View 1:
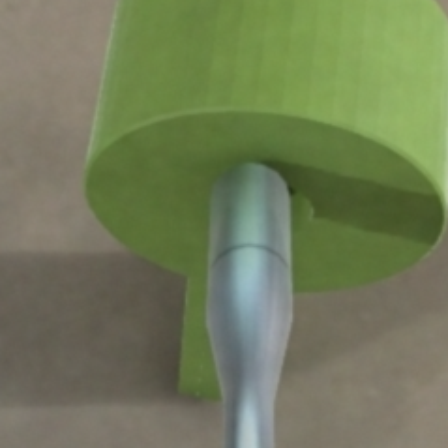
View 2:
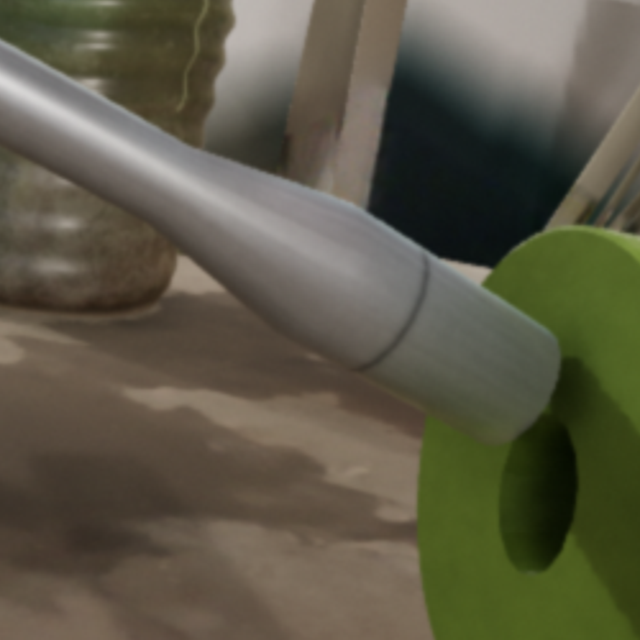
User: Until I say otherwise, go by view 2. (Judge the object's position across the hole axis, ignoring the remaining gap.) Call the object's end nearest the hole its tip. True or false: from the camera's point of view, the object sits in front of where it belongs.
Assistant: True
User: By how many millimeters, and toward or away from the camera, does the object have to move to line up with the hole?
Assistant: 1.7 mm away from the camera.
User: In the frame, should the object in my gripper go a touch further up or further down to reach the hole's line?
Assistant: down
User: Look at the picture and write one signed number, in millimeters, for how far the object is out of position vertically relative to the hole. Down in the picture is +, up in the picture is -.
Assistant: -12.3 mm
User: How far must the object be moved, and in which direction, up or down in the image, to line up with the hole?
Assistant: 12.3 mm down
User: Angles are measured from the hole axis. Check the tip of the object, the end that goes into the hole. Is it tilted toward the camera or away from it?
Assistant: Away from it
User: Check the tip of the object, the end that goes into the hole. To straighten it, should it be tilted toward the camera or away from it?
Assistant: Toward the camera
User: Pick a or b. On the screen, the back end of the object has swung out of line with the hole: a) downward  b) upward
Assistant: b
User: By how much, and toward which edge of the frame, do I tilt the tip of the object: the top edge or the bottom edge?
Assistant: 17° toward the top edge
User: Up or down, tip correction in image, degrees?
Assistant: Up 17°
